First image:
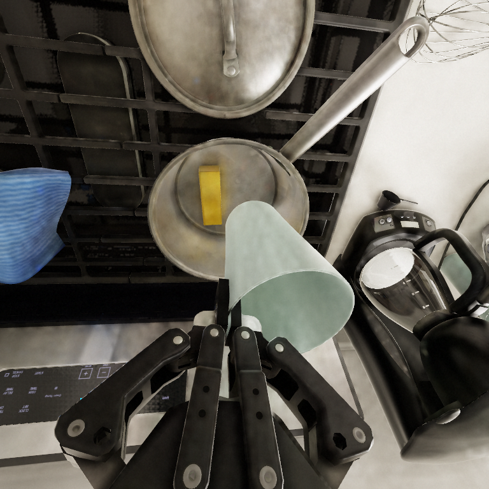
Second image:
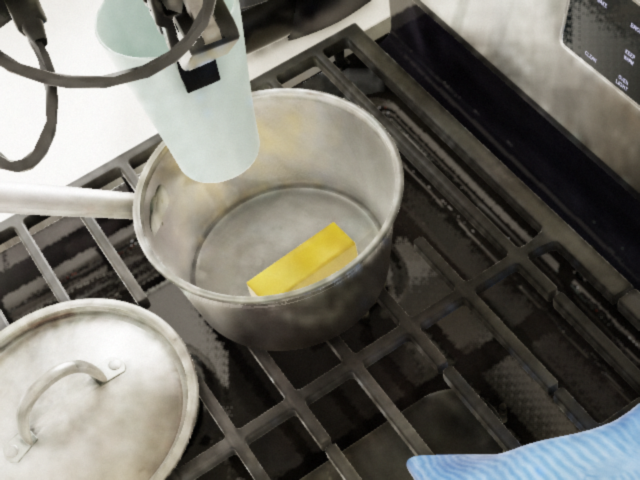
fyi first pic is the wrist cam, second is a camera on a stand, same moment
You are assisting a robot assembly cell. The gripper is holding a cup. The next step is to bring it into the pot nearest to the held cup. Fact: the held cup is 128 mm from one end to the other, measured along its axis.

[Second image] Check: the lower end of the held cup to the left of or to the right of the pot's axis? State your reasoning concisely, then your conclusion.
Leading end at (219, 153), pot at (266, 187)
Gap along the axis ≈ 34.5 mm
Pushed straight in, it lands at (230, 184)
Its miss has a component of 33.4 px to the left
Scale that way ≈ 1.41 px/mm
Offset = 33.4 / 1.41 = 23.7 mm
=> left

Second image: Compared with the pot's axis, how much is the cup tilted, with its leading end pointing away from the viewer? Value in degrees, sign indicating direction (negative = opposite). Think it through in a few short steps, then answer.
If it were straight, the cup would be seen about 43° from end-on
It's seen about 46° from end-on
Its back end leans 46 - 43 = 3° away from the viewer, so its leading end points toward the viewer
=> -3

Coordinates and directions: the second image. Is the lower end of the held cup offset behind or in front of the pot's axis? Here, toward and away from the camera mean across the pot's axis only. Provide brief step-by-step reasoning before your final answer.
The second image: leading end at (219, 153), pot at (266, 187)
The first image: leading end at (252, 224), pot at (231, 223)
Let g be the gap along the axis, d the offset away from the second image's camera, and s the offset to the right in the second image
s ≈ -23.6 mm
In the second image it looks 31.6 mm out along the axis: 0.65 g + 0.76 d + 0.02 s = 31.6
In the first image it looks 22.0 mm across the axis (right is positive): 0.9 d - 0.45 s = 22.0
Solving: g = 34.6 mm, d = 12.6 mm
=> behind
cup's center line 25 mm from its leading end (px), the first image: (257, 236)
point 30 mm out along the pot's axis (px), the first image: (232, 236)
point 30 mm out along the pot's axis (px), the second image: (258, 160)
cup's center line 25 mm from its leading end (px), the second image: (210, 128)
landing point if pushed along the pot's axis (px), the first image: (248, 209)
